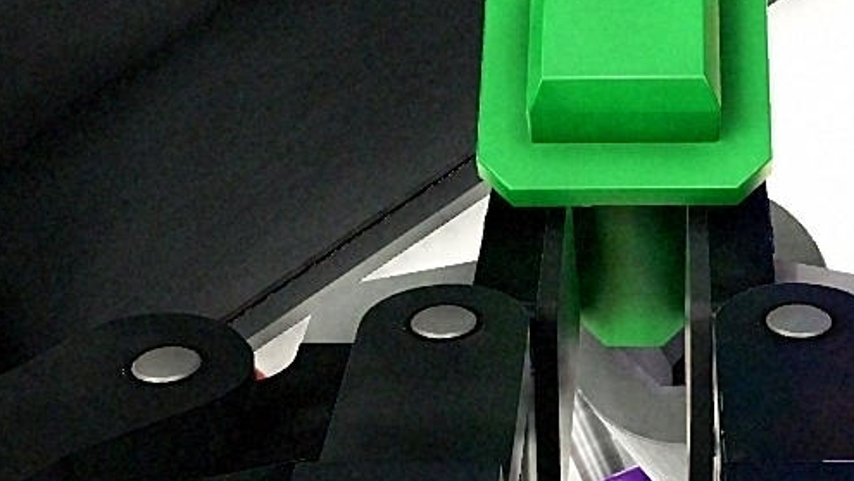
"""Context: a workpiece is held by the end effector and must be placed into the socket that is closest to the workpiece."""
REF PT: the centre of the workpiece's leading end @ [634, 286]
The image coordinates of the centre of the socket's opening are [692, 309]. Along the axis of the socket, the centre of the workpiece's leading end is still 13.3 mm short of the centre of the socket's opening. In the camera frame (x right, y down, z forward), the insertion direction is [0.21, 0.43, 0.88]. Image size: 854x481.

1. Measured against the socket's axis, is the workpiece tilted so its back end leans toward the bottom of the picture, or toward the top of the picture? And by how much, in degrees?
7° up
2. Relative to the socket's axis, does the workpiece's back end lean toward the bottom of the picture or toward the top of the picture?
up
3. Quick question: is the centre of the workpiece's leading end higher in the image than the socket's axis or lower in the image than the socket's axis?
lower
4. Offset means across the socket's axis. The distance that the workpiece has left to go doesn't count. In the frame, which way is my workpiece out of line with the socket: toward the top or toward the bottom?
bottom
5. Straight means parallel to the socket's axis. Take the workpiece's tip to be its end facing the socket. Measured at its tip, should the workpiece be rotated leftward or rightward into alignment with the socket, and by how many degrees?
Rightward, 12°
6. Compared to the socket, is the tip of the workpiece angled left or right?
Left.
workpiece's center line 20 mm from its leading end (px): [630, 182]
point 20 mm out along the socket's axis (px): [651, 239]
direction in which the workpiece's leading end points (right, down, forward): [0.01, 0.55, 0.84]
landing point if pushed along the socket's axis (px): [663, 330]
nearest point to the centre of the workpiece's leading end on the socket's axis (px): [666, 263]
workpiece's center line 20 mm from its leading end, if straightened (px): [584, 209]
